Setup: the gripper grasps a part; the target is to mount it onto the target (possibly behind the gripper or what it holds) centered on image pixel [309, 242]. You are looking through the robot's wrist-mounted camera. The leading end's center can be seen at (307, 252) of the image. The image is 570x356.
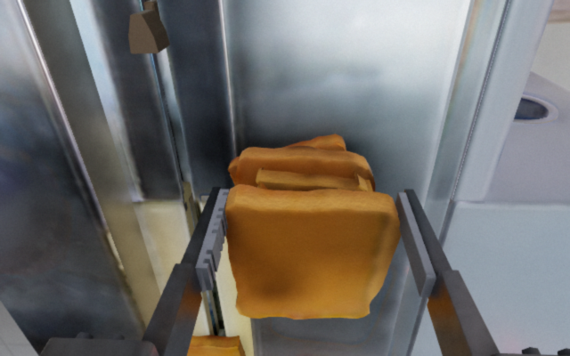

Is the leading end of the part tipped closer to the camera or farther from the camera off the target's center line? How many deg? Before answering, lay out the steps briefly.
Leading end at (307, 252)
10 mm back along its center line: (307, 268)
If it were straight, that would be at (307, 266)
The difference has a component of 2.4 px farther from the camera
At about 1.46 px/mm, that's 2.4 / 1.46 = 1.6 mm
Its rear end leans asin(1.6 / 10) = 9° that way, so its leading end points closer to the camera
=> Closer, 9°

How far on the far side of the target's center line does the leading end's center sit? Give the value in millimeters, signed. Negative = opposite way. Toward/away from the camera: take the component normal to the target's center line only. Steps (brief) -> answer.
Leading end at (307, 252), target at (309, 242)
Gap along the axis ≈ 10.9 mm
Pushed straight on, it lands at (307, 237)
Its miss has a component of 5.3 px closer to the camera
Scale that way ≈ 1.4 px/mm
Offset = 5.3 / 1.4 = 3.8 mm
=> -3.8
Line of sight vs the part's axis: 53°
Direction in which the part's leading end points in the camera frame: [0.04, -0.66, 0.75]
